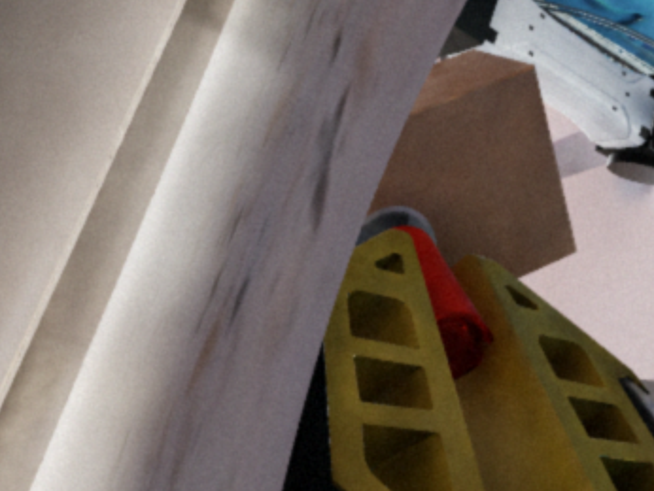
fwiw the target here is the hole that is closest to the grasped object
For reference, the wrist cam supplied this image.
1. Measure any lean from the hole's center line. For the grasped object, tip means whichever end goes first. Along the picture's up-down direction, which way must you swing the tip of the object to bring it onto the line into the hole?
Downward

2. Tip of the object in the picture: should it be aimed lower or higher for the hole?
lower

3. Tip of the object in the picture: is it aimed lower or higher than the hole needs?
higher

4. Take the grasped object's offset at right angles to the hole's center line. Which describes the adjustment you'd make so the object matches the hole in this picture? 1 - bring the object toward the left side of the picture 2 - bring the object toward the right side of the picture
2

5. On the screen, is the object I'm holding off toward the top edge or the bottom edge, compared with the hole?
top

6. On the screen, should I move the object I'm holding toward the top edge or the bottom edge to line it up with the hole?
bottom

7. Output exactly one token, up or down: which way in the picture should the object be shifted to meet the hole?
down
